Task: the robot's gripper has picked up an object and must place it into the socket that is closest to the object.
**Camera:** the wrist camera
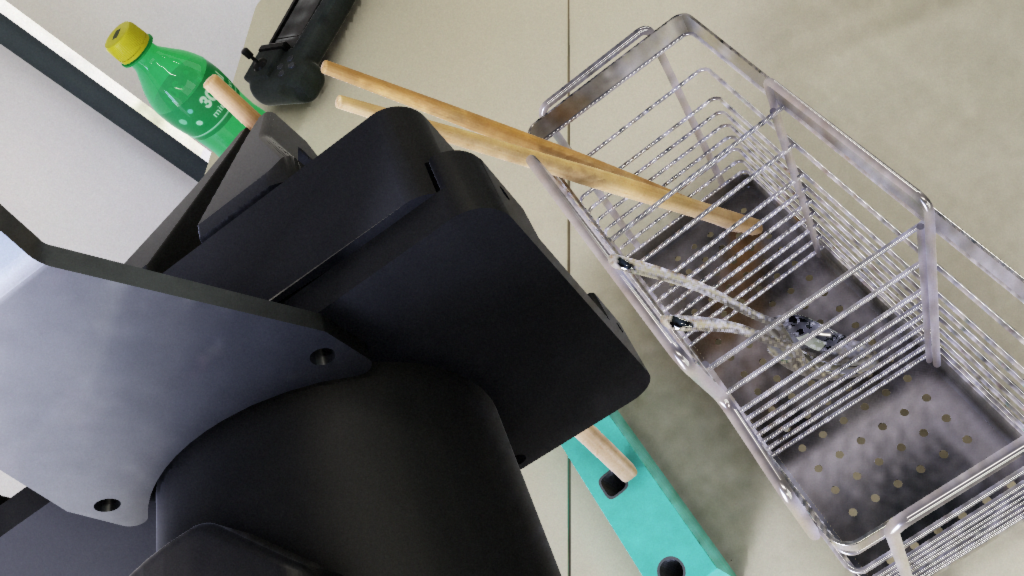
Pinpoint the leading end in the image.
(627, 472)
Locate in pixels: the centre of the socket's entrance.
(613, 483)
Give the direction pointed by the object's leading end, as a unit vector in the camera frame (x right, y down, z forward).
[0.52, 0.56, 0.64]
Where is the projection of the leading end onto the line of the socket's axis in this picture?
(611, 482)
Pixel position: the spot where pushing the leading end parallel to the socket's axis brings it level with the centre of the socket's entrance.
(629, 473)
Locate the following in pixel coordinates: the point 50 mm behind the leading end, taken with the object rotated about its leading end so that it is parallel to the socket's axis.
(583, 441)
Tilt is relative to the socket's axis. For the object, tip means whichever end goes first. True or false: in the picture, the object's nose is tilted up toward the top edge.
False
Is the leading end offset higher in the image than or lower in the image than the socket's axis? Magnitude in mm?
higher, 3.3 mm
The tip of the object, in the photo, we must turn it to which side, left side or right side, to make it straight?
left
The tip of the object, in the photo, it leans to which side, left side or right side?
right
